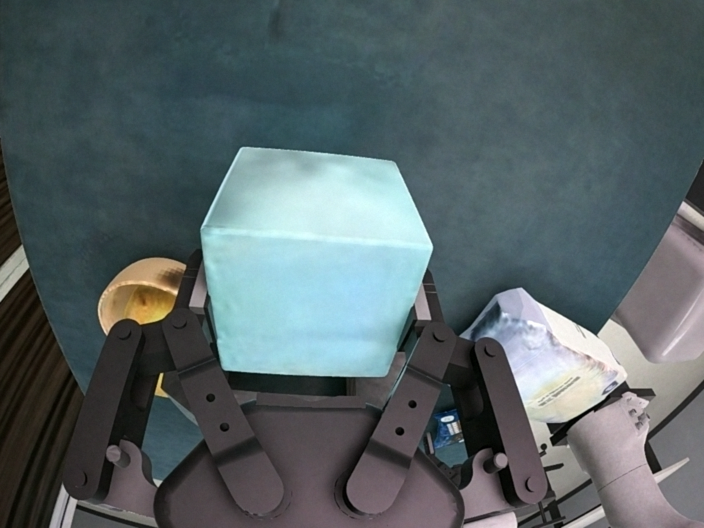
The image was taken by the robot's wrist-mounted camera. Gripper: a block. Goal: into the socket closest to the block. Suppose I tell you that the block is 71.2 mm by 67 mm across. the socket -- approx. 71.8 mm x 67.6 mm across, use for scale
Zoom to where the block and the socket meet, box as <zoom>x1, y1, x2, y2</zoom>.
<zoom>110, 110, 450, 450</zoom>
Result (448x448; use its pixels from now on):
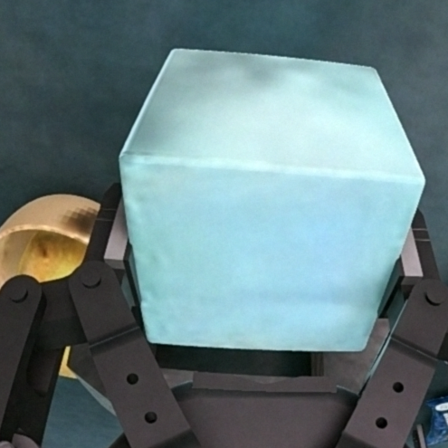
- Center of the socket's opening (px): (235, 296)
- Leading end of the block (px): (257, 275)
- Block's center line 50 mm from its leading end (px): (267, 161)
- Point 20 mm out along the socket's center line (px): (235, 271)
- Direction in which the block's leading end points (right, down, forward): [-0.15, 0.78, 0.61]
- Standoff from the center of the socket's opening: 23.7 mm
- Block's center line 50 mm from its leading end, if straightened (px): (266, 185)
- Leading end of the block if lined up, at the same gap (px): (235, 266)
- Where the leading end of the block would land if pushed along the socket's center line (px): (254, 304)
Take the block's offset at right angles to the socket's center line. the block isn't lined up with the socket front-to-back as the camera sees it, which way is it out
forward, toward the camera
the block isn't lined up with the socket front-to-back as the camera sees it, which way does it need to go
back, away from the camera
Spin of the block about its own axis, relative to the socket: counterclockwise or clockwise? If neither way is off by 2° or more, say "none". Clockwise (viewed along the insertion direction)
none
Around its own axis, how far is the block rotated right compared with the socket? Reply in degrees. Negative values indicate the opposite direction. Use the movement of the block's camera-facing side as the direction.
+1
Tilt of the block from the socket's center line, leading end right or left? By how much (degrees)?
0°
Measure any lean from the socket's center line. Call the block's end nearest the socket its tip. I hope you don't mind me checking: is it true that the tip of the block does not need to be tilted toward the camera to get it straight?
Yes
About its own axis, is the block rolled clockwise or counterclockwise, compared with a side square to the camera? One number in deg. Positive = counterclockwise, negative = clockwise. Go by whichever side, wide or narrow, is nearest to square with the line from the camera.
+3
